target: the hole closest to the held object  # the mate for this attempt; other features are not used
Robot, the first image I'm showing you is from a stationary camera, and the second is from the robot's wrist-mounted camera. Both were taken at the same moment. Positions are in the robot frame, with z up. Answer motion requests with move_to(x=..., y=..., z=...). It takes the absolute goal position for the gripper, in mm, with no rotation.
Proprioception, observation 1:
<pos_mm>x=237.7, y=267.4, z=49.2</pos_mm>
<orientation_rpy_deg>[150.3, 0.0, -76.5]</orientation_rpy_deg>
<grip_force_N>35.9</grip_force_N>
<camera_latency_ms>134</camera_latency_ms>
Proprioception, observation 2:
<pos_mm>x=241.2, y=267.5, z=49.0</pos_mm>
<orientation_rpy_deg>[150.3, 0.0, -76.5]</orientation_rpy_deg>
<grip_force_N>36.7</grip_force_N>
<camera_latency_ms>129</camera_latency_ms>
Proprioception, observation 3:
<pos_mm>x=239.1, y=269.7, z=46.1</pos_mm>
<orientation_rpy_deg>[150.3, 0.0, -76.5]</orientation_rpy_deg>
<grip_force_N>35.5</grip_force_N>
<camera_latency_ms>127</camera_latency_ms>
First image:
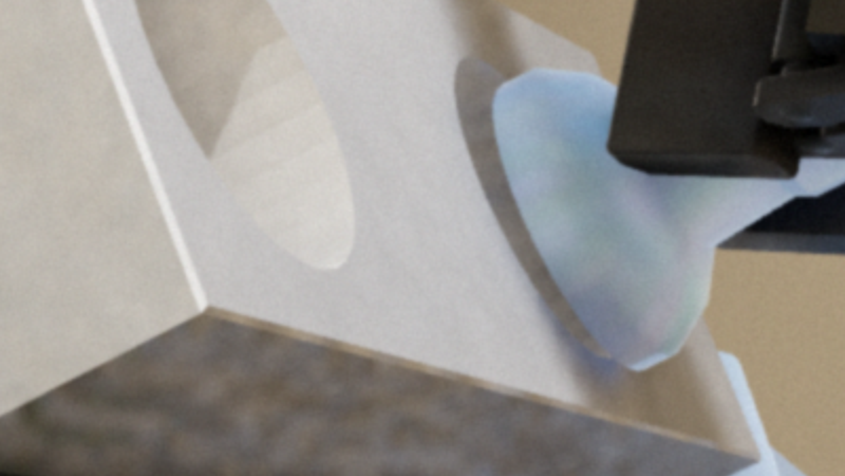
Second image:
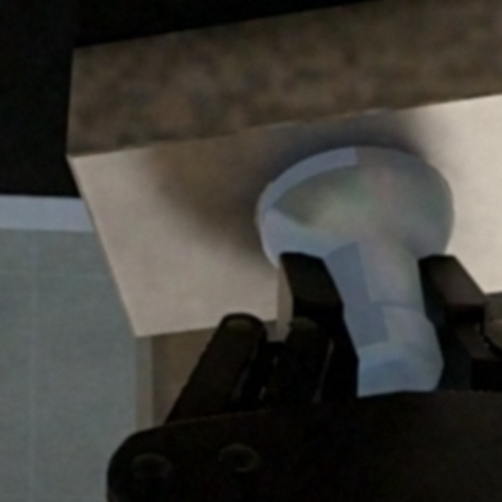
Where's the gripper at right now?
x=239.1, y=269.7, z=46.1
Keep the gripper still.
move_to(x=239.1, y=269.7, z=46.1)
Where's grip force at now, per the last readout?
35.5 N
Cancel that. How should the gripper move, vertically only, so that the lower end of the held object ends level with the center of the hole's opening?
move_to(x=239.1, y=269.7, z=43.4)
